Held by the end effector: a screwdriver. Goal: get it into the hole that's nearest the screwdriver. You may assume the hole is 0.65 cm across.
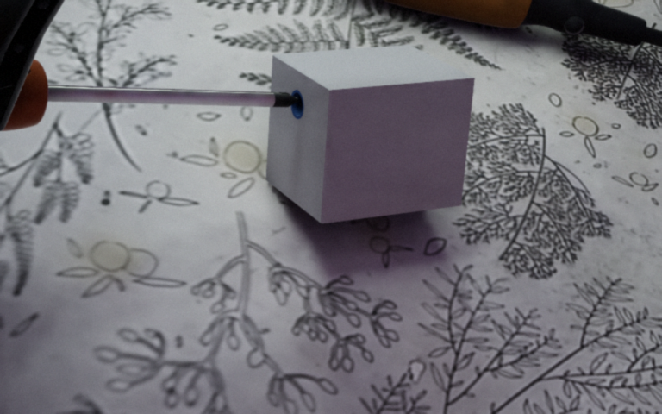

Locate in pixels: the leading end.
[297, 100]

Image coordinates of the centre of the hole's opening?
[297, 104]

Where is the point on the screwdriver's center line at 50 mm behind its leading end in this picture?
[122, 95]

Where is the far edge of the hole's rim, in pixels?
[291, 104]

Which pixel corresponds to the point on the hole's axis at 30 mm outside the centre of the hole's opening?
[193, 113]

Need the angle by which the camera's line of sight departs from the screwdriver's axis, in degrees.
60°

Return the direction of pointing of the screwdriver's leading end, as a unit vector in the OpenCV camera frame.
[0.85, -0.01, 0.53]

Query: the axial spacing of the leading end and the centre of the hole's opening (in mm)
2.3 mm

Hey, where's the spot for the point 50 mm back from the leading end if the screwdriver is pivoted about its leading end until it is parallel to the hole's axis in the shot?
[117, 115]

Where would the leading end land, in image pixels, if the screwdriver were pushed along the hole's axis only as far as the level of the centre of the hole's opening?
[304, 99]

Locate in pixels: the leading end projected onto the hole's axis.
[289, 105]

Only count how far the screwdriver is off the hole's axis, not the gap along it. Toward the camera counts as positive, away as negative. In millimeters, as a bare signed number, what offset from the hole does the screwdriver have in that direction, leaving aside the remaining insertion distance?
4.8

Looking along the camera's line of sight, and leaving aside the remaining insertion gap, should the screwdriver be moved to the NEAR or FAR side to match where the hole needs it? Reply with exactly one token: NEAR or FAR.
FAR

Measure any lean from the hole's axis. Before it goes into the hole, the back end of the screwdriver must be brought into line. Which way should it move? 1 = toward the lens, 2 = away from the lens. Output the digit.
2

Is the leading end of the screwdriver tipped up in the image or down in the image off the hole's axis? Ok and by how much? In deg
down, 6°
